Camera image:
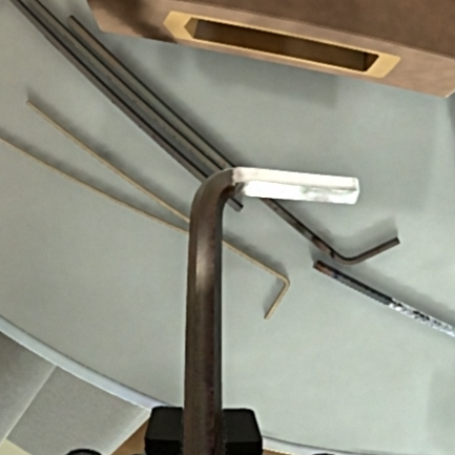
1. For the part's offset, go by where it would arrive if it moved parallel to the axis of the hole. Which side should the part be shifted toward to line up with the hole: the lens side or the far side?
the lens side

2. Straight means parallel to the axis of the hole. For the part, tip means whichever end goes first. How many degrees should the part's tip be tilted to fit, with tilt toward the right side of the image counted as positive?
10.4°

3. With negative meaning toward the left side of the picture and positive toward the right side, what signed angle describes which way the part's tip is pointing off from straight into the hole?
-10.4°

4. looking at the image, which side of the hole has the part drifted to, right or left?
right

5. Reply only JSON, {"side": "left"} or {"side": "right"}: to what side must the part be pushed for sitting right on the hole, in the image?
{"side": "left"}

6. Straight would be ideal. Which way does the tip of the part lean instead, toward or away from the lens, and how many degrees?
Away from the lens, 18.8°

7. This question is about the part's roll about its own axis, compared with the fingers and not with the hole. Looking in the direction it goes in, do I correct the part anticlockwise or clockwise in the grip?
anticlockwise

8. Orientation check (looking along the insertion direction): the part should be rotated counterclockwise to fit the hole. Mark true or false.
True

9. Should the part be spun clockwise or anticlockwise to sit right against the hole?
anticlockwise

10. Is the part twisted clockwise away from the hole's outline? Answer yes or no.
Yes
